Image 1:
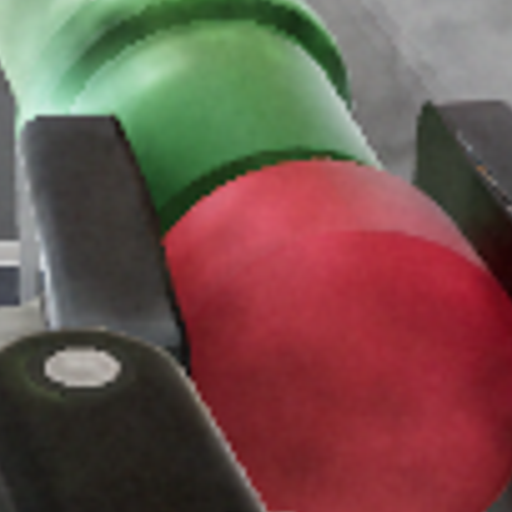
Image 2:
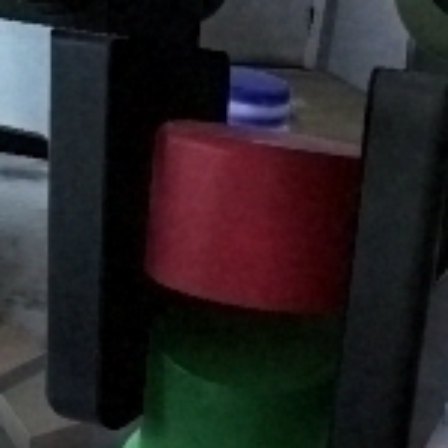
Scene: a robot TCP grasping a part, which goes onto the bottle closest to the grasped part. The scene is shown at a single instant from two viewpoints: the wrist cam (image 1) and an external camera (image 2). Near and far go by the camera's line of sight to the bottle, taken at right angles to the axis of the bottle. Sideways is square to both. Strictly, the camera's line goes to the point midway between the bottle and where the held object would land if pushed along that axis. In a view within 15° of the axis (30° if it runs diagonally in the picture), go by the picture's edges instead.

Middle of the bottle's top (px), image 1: x=269, y=275
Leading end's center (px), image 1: x=304, y=324
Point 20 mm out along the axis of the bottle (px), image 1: x=372, y=461
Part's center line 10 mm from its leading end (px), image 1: x=340, y=389
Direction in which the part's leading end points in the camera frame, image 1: [-0.07, -0.28, 0.96]
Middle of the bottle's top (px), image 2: x=259, y=330
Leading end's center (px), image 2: x=272, y=278
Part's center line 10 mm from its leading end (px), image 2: x=284, y=180
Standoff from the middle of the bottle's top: 6 mm
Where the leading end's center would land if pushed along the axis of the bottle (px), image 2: x=264, y=329
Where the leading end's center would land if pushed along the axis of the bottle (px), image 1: x=274, y=271

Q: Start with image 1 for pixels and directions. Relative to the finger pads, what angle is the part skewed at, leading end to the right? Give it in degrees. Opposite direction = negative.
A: -1

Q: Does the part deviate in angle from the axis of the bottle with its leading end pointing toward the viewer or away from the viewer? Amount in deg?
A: 14° away

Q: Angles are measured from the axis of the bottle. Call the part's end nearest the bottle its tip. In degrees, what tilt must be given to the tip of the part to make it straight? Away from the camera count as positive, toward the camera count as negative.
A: -14°
